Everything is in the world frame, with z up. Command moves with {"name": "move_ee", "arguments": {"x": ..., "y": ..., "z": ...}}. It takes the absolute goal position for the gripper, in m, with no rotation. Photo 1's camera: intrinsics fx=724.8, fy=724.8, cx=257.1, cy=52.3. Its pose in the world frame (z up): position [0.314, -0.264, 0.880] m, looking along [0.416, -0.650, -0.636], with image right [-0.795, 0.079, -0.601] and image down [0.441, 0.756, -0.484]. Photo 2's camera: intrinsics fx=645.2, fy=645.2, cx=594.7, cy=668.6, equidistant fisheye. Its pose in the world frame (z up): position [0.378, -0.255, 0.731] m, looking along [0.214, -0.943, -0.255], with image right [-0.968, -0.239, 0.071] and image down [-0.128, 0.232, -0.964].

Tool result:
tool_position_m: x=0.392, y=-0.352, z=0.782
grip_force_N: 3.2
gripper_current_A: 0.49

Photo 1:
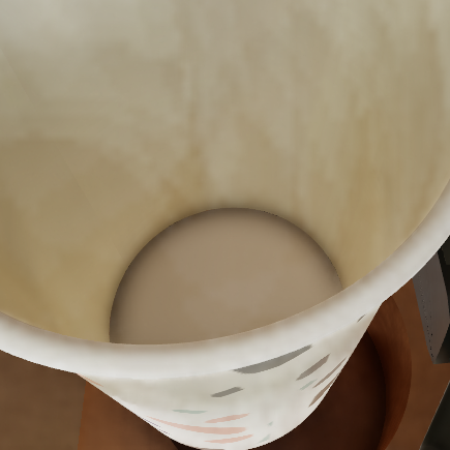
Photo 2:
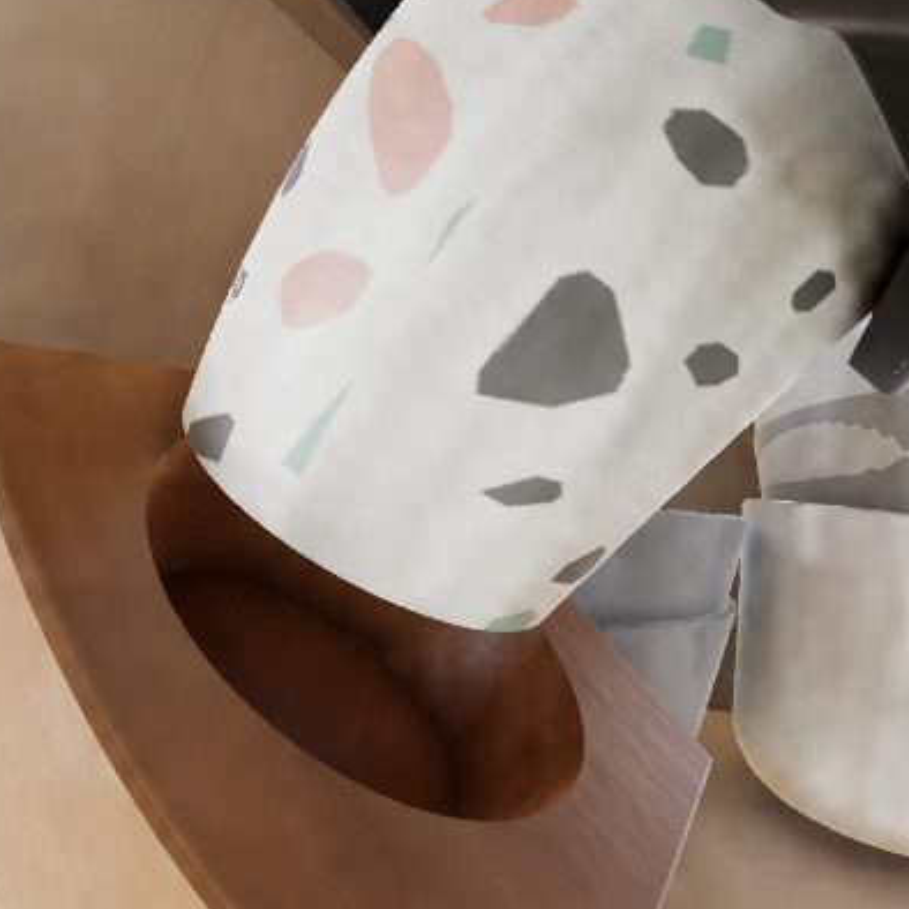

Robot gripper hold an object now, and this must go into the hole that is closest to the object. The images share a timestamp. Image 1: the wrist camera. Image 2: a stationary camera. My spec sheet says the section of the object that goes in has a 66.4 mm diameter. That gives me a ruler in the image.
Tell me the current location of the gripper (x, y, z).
x=0.392, y=-0.352, z=0.782
